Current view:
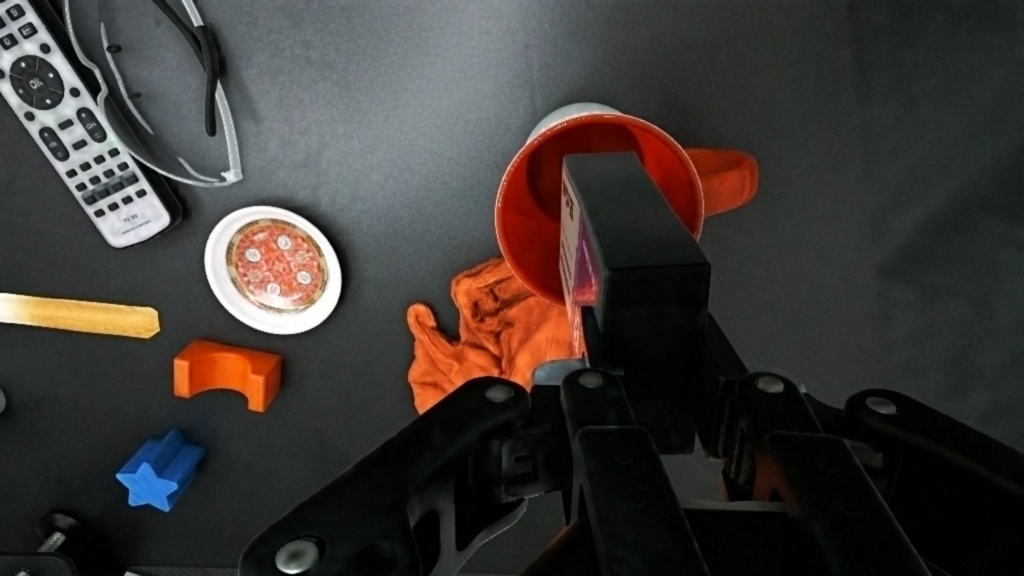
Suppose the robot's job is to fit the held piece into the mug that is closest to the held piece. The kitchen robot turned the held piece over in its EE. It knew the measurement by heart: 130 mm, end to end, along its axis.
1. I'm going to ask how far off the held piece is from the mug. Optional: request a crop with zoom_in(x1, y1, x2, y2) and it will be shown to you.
zoom_in(370, 50, 770, 450)
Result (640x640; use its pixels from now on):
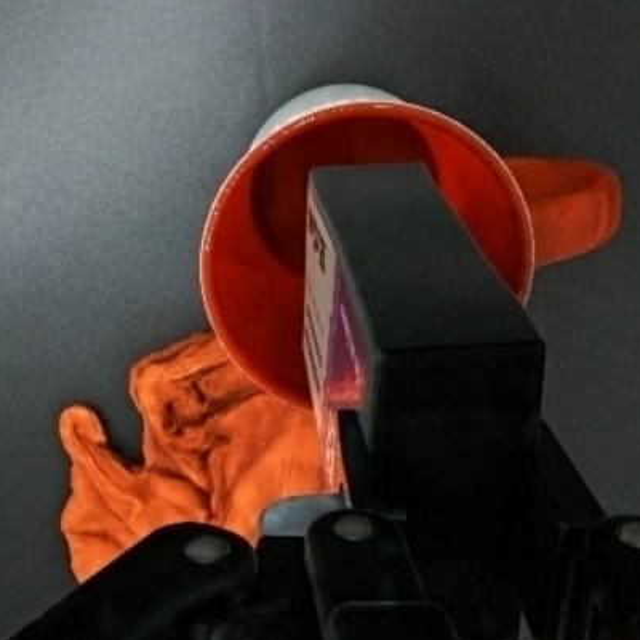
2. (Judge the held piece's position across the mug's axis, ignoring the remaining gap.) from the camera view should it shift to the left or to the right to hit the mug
to the right
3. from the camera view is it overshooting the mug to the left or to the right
to the left
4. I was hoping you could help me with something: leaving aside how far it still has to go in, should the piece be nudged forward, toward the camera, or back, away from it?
back
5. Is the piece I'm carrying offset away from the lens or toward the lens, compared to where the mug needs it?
It's offset toward the lens.
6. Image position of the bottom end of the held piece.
(359, 261)
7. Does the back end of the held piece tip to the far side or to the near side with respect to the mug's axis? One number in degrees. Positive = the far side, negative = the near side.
+1.2
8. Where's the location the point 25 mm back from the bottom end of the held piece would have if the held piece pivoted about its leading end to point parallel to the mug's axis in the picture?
(367, 289)
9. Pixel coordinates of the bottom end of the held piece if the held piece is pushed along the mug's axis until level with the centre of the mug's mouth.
(359, 260)
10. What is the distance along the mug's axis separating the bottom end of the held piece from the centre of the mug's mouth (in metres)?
0.0006
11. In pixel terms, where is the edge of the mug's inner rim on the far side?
(402, 407)
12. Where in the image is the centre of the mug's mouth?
(365, 272)
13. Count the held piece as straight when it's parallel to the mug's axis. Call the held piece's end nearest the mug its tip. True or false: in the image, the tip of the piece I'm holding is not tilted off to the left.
False
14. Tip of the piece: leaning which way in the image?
Left
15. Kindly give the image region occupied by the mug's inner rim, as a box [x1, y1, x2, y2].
[213, 114, 522, 411]
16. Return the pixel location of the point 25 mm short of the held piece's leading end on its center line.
(370, 290)
